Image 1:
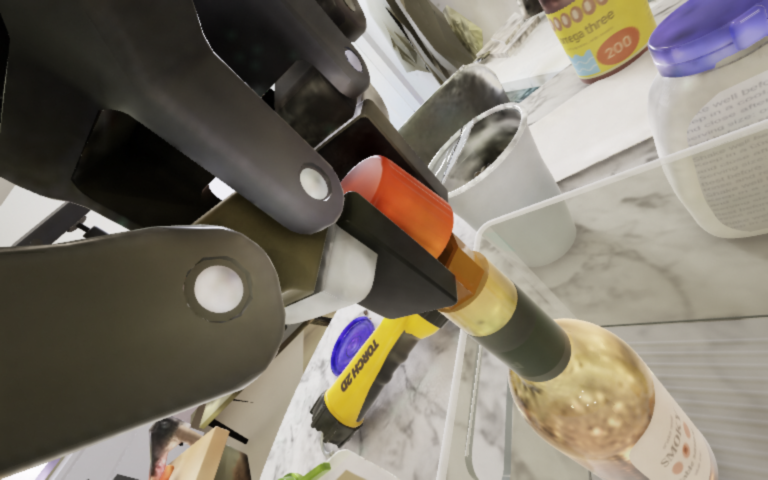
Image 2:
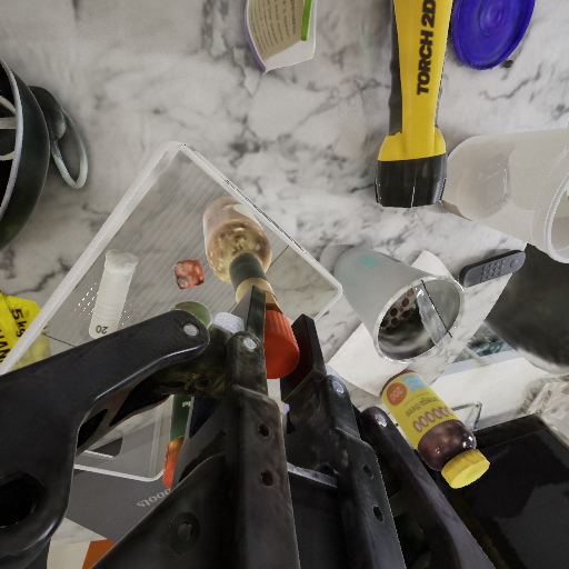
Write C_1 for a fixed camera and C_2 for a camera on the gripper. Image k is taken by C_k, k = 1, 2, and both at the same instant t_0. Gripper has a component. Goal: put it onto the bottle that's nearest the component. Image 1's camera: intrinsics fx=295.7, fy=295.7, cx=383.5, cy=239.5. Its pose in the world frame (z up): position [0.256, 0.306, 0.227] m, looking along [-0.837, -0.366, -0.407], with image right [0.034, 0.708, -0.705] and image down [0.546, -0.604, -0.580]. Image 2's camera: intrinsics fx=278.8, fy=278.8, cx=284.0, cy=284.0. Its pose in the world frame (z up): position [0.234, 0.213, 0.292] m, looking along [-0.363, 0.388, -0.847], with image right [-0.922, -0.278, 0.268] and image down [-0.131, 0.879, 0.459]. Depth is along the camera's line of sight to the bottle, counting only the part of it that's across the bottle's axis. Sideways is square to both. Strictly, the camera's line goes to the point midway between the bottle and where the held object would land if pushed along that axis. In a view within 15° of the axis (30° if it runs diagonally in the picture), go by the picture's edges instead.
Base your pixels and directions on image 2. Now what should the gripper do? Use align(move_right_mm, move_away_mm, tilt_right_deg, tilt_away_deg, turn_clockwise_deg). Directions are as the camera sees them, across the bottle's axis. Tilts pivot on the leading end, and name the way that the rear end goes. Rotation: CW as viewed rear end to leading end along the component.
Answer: align(0.6, -2.0, 8, 6, 0)
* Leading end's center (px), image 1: (416, 237)
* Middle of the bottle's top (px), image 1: (429, 258)
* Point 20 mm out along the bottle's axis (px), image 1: (376, 213)
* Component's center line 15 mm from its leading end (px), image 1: (375, 206)
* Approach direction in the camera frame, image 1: [0.71, 0.58, 0.41]
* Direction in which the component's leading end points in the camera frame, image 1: [0.70, 0.48, 0.53]
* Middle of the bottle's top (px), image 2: (264, 318)
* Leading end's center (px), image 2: (267, 331)
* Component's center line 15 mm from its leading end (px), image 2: (269, 351)
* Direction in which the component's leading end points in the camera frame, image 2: [-0.12, -0.42, 0.90]
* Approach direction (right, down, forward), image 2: [-0.27, -0.46, 0.85]
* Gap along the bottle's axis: 7.4 mm
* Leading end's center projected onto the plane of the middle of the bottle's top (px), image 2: (264, 322)
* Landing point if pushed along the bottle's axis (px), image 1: (434, 253)
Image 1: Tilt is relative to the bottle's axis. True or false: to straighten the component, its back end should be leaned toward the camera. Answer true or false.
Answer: false
